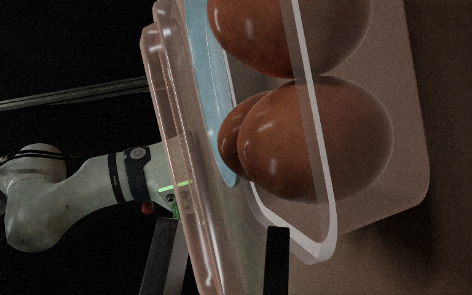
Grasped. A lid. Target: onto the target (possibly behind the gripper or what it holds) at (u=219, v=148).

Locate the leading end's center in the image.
(200, 153)

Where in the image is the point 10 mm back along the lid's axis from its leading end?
(175, 158)

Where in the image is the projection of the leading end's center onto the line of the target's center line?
(199, 152)

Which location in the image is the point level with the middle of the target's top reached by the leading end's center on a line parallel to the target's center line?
(220, 148)

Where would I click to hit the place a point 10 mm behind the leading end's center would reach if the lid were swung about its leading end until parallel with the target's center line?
(175, 158)

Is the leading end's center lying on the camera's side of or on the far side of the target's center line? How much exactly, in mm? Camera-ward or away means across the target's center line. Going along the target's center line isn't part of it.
Hard to tell from this view: somewhere between 14.0 mm to the camera's side and 1.0 mm to the camera's side. I'd look again from closer, or from another side.

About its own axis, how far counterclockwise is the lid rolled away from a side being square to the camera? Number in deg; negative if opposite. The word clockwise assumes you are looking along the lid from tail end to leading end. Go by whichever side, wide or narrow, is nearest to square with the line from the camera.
-8

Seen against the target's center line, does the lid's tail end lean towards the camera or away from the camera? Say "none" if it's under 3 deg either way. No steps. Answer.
none

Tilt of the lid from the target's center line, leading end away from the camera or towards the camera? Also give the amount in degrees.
towards, 1 deg

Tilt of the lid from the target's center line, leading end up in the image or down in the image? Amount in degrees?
up, 1 deg
